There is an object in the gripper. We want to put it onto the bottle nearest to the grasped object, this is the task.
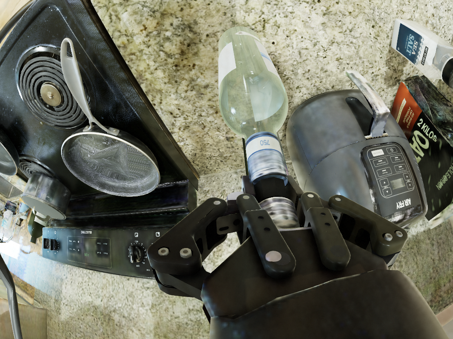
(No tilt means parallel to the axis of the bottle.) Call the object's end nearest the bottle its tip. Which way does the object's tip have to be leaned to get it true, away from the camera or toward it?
Toward
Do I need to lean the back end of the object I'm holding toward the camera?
No.
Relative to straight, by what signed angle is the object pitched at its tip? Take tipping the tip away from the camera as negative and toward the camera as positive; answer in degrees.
-16.1°
